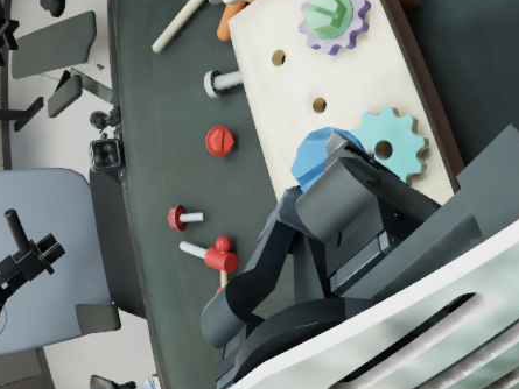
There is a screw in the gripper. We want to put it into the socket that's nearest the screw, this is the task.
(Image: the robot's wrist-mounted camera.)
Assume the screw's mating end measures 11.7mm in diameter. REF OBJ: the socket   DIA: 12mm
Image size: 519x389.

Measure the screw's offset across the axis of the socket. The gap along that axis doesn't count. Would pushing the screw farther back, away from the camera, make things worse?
No
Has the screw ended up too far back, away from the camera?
No
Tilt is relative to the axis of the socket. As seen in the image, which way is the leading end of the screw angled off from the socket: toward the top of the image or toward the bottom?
top
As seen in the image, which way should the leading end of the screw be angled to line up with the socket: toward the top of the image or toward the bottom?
bottom
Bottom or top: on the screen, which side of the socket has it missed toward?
bottom
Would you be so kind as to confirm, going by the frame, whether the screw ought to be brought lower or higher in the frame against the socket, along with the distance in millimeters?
Higher, 3.2 mm
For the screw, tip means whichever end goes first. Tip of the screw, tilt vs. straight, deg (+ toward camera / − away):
-8.0°
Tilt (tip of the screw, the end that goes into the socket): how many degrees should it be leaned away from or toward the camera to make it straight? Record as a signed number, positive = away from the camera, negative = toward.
-8.0°
